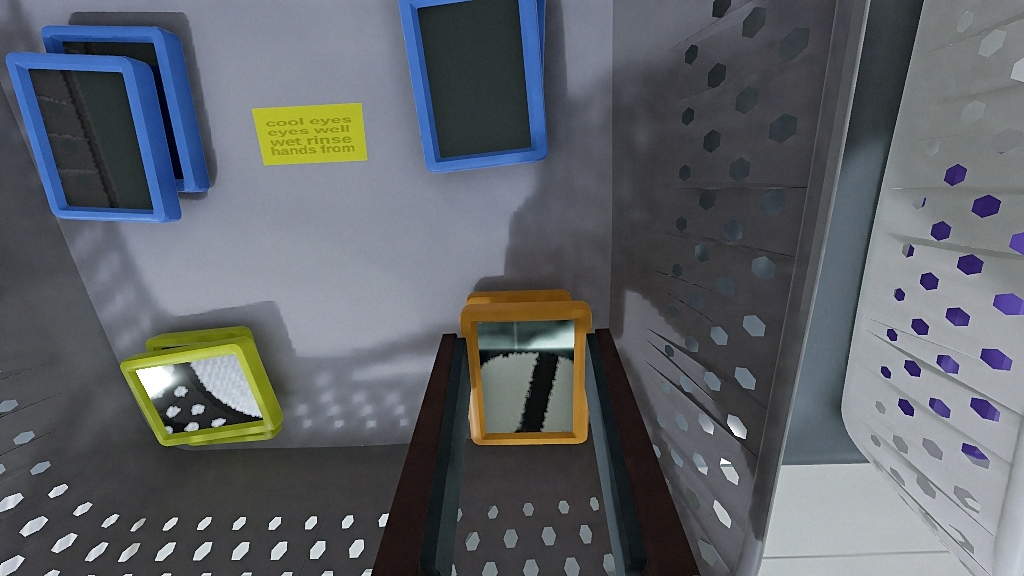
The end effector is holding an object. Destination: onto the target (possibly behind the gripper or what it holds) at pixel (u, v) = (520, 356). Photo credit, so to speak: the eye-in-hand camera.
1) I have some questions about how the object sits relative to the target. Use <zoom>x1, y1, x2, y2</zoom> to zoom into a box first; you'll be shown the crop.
<zoom>390, 220, 670, 500</zoom>
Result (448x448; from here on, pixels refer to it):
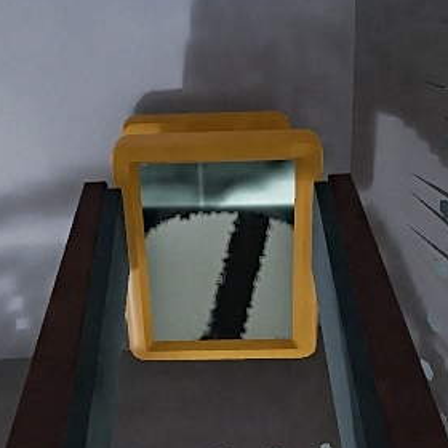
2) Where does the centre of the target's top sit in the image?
[208, 219]
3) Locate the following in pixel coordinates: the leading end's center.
[219, 241]
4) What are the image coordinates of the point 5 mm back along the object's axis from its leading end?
[219, 254]
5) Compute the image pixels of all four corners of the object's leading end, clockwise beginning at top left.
[114, 133], [318, 126], [312, 336], [134, 340]
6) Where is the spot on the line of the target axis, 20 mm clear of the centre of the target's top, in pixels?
[209, 260]
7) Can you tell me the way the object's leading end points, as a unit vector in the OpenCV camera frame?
[0.03, -0.34, 0.94]
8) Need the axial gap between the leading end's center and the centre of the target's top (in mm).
21
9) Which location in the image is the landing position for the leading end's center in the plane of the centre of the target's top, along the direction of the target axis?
[216, 200]
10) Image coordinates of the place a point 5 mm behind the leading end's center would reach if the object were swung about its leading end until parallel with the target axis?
[220, 253]
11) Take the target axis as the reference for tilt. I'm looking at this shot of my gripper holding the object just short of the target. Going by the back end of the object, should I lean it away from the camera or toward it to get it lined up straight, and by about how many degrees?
Toward the camera, 4°
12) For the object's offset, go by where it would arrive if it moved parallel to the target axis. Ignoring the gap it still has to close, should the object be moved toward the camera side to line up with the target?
No
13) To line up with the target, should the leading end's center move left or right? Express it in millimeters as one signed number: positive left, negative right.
+2
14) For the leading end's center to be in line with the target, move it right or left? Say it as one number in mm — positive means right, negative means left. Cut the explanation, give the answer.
-2
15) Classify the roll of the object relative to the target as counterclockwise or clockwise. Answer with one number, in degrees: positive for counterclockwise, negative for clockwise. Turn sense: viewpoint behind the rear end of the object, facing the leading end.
0
